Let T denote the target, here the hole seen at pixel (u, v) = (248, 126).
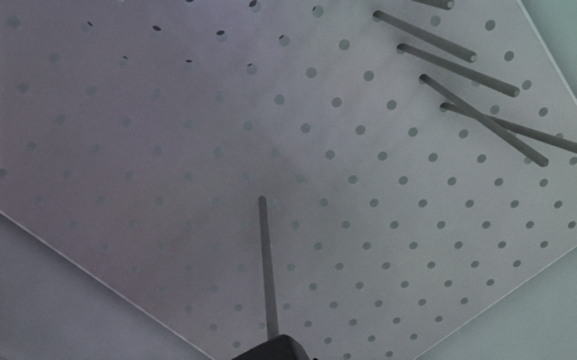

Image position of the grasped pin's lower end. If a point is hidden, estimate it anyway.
(261, 198)
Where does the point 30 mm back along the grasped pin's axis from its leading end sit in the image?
(269, 287)
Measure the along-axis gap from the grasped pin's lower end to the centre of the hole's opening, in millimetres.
20.6 mm
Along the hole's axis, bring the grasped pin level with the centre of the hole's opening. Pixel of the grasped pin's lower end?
(251, 158)
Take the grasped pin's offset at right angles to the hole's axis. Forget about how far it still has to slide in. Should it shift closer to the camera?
Yes
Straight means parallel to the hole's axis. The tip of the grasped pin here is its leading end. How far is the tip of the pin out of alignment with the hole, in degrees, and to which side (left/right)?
5 degrees, right
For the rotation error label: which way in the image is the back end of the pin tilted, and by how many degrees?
Left, 5°
